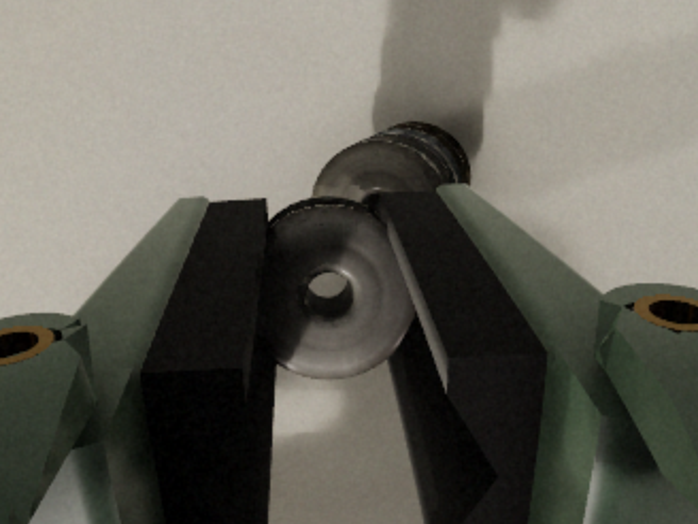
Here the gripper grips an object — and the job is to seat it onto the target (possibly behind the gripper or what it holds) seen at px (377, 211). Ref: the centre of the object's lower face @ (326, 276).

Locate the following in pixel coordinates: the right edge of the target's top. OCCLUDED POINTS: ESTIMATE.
(448, 217)

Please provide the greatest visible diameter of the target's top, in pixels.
142 px

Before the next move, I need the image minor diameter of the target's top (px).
134 px

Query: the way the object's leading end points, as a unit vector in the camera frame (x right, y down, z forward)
[0.03, -0.31, 0.95]

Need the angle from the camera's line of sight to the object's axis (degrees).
12 degrees

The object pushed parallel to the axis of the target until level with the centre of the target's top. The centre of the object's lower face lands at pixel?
(355, 245)

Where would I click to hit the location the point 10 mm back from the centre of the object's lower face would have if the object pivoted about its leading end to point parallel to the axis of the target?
(307, 297)

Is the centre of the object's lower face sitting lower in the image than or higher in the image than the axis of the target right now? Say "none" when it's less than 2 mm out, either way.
Lower

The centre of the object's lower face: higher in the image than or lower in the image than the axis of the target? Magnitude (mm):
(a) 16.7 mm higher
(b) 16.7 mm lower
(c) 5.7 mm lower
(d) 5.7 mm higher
c

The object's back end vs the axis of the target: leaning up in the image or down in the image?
Up

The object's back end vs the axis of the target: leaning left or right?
Right

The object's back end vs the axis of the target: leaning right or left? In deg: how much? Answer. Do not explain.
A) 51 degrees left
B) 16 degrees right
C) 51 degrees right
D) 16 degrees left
B

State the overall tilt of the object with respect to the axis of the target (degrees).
16 degrees
